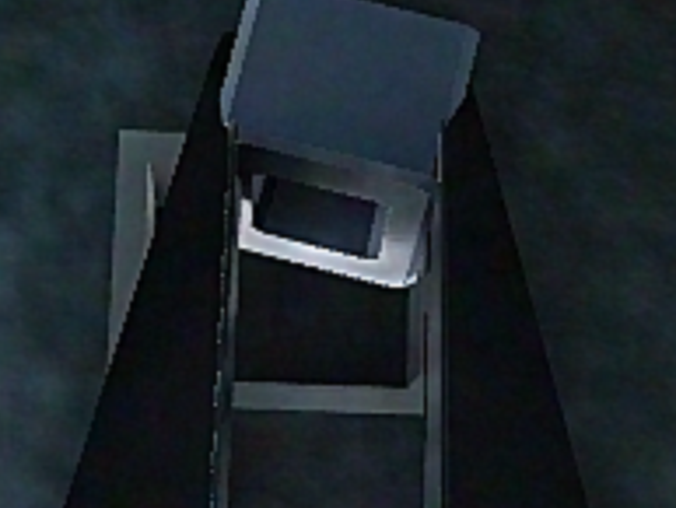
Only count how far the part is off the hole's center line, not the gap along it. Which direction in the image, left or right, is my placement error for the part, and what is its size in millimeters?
Right, 2.2 mm

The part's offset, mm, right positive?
2.2 mm

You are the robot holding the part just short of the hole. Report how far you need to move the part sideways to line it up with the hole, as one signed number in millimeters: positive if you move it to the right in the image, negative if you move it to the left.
-2.2 mm

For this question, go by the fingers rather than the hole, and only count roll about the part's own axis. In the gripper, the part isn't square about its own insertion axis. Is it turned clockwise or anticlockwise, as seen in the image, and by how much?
clockwise, 12°

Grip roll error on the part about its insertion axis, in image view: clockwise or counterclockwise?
clockwise

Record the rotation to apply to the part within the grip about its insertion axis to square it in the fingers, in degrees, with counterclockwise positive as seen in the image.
+12°

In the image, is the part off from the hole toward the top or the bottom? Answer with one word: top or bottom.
top

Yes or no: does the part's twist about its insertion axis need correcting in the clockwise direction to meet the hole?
No
